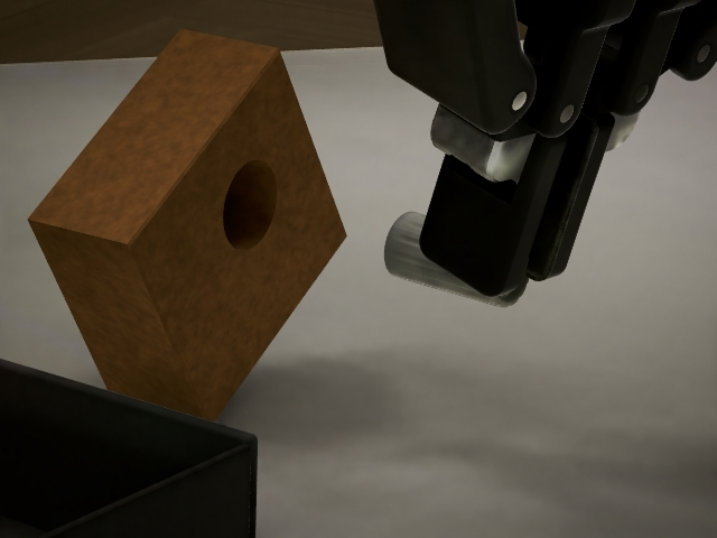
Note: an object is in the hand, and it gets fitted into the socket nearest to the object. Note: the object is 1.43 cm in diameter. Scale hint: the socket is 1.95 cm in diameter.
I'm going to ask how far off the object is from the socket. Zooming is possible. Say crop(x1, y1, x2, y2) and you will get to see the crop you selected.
crop(100, 0, 460, 360)
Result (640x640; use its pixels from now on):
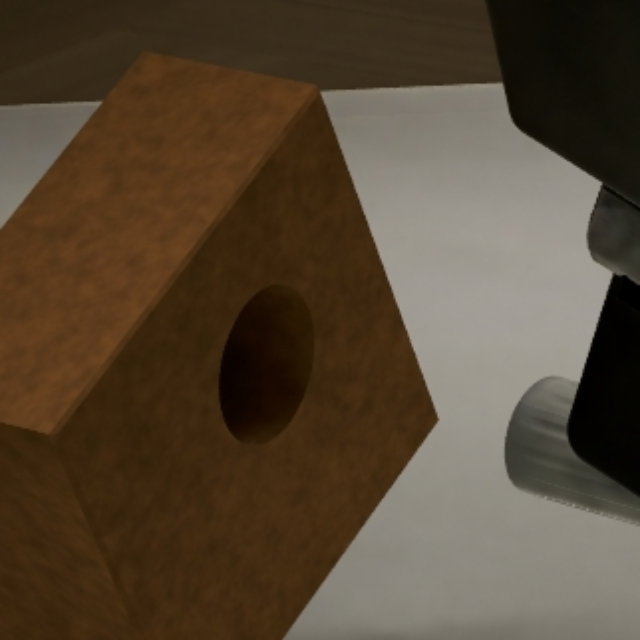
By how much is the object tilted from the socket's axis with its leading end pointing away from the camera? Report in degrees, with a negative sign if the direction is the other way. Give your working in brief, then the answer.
Leading end at (541, 434)
10 mm back along its center line: (608, 454)
If it were straight, that would be at (613, 451)
The difference has a component of 4.3 px towards the camera
At about 4.21 px/mm, that's 4.3 / 4.21 = 1.0 mm
Its back end leans asin(1.0 / 10) = 6° that way, so its leading end points away from the camera
So: 6
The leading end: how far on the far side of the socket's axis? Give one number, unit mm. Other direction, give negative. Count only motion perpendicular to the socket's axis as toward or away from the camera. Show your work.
Leading end at (541, 434), socket at (267, 365)
Gap along the axis ≈ 31.5 mm
Pushed straight in, it lands at (321, 382)
Its miss has a component of 56.4 px away from the camera
Scale that way ≈ 4.56 px/mm
Offset = 56.4 / 4.56 = 12.4 mm
So: 12.4
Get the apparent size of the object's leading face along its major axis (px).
122
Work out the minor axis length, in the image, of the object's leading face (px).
71
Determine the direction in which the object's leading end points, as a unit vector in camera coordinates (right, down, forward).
[-0.77, -0.24, 0.60]
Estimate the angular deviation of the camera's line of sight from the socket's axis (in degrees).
57
